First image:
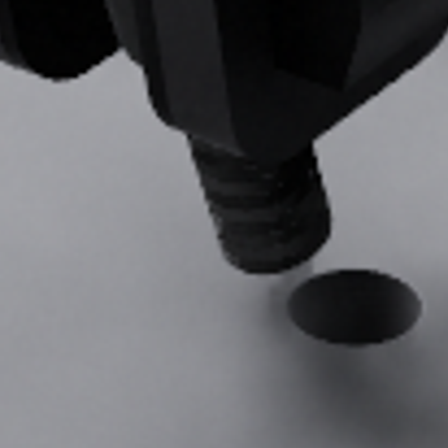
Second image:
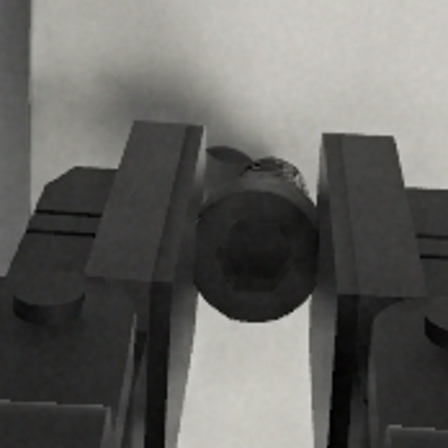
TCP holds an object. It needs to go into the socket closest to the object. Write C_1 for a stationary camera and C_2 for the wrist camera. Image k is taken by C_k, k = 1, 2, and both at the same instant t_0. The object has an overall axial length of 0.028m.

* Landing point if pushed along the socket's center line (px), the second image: (273, 176)
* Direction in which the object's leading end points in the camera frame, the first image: [0.20, 0.73, 0.66]
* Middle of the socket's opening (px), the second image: (221, 184)
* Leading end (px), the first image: (277, 235)
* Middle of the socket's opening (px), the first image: (355, 305)
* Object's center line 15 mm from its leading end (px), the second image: (262, 224)
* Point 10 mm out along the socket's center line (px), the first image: (356, 180)

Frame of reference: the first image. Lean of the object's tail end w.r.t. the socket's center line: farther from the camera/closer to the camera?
Closer

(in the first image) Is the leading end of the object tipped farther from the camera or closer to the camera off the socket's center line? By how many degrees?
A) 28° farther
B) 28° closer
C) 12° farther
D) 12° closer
C
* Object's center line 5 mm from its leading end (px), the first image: (262, 184)
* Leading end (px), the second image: (270, 193)
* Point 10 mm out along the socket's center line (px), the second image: (211, 228)

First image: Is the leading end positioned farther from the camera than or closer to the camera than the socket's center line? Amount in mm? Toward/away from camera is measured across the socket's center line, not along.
2.6 mm farther

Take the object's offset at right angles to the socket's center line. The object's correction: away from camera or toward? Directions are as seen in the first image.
Toward the camera.
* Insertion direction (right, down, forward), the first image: [0.01, 0.87, 0.50]

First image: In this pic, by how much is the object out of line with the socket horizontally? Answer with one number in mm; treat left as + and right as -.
+5.3 mm

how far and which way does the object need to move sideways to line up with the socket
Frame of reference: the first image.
5.3 mm right
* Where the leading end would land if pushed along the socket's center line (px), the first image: (277, 284)
